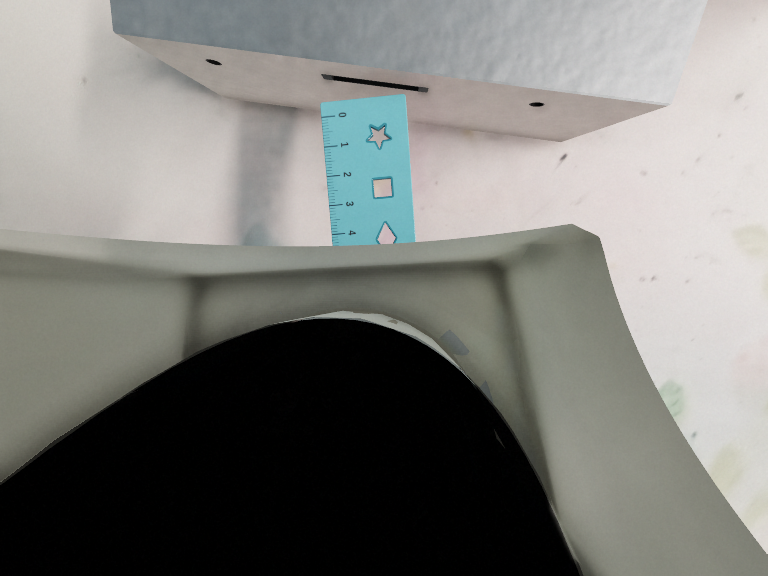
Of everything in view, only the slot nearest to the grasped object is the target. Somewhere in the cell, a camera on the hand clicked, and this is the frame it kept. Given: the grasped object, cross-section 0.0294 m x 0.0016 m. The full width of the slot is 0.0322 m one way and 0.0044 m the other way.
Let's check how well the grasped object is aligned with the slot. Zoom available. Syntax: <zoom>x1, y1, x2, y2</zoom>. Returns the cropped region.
<zoom>210, 0, 530, 320</zoom>
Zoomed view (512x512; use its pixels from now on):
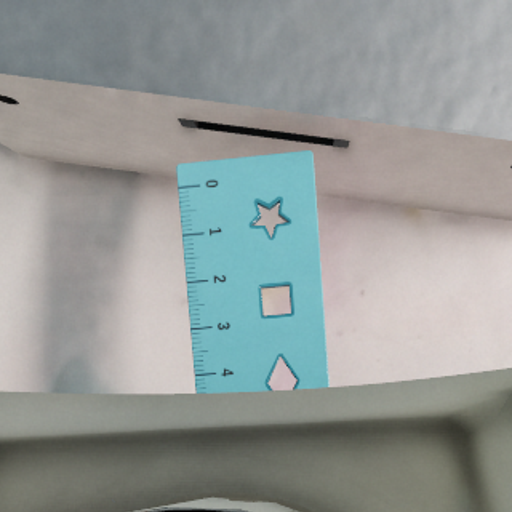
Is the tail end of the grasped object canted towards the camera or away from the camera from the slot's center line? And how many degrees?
towards, 14°
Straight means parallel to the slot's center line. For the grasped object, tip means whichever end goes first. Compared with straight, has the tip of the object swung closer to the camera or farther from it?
farther
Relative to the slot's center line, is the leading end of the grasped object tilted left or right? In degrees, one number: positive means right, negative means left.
-10
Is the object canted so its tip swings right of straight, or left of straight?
Left
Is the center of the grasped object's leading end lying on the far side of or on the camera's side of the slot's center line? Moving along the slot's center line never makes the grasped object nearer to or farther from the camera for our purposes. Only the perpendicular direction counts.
camera's side
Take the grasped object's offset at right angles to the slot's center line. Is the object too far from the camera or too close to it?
Too close to the camera, by 10 mm.
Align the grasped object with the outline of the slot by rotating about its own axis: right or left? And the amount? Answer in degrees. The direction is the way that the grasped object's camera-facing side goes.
0°
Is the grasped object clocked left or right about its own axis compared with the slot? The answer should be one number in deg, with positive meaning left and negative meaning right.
0
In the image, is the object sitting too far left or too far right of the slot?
Left
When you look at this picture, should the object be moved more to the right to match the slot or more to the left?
right
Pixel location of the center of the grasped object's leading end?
(244, 158)
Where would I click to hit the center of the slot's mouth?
(264, 133)
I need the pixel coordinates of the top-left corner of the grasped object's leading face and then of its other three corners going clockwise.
(175, 163), (312, 149), (312, 153), (177, 167)
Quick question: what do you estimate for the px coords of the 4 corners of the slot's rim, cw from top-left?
(193, 120), (334, 139), (332, 145), (196, 127)
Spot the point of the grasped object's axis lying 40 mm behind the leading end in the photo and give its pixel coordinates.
(259, 346)
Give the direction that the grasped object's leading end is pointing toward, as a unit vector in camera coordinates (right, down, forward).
[-0.08, -1.00, -0.06]
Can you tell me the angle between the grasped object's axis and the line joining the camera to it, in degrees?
62°
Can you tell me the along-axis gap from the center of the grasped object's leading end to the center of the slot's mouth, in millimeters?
8 mm
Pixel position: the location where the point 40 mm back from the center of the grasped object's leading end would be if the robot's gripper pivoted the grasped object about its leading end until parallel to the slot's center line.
(226, 348)
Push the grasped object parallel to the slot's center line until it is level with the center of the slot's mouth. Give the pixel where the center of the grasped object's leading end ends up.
(248, 113)
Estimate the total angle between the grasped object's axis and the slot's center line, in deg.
17°
